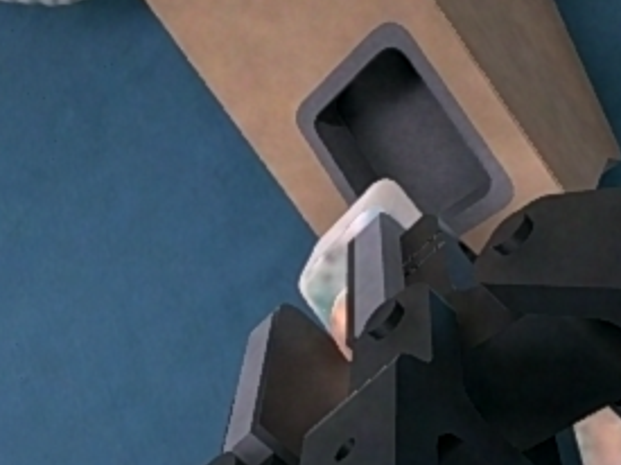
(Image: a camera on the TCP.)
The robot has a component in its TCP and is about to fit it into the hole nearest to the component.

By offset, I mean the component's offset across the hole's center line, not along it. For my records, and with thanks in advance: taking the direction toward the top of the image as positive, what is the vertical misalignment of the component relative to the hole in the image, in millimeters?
-18.4 mm

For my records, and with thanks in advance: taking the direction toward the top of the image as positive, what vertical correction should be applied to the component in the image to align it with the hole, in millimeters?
+18.4 mm

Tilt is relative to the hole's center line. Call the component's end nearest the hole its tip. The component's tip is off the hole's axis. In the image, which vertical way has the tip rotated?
Down

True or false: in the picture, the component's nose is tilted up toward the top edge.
False

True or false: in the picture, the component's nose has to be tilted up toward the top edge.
True

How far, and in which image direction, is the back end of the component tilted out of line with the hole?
13° to the right

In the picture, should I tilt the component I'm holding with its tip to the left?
No

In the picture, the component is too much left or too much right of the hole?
Too much right

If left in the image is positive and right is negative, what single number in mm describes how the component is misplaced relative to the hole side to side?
-2.5 mm

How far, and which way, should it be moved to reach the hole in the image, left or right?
2.5 mm left
